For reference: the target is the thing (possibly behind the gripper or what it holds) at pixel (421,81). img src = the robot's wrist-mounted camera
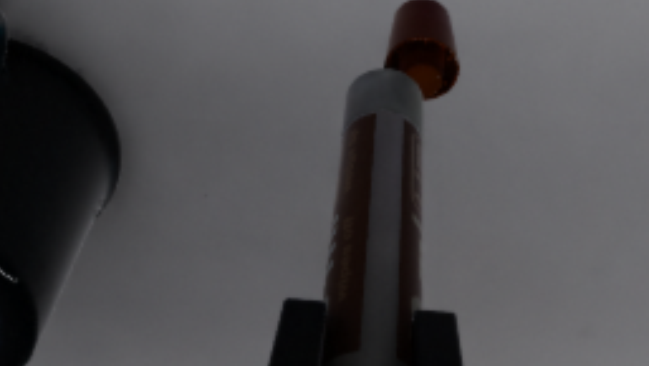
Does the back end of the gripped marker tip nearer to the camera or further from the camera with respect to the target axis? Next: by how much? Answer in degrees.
1 degree nearer
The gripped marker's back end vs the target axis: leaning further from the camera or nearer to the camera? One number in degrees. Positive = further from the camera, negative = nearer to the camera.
-1
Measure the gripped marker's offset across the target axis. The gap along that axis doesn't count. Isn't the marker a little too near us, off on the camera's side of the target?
Yes
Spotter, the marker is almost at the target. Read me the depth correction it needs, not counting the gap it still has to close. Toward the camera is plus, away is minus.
-2.5 mm
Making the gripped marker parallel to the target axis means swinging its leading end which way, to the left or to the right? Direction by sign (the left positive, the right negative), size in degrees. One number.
0
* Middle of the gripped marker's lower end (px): (384, 100)
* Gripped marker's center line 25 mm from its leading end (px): (380, 168)
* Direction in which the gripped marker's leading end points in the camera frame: [0.06, -0.49, 0.87]
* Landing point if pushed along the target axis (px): (385, 72)
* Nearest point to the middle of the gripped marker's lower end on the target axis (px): (421, 110)
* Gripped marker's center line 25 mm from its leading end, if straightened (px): (381, 170)
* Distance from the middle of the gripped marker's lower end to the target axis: 8.8 mm
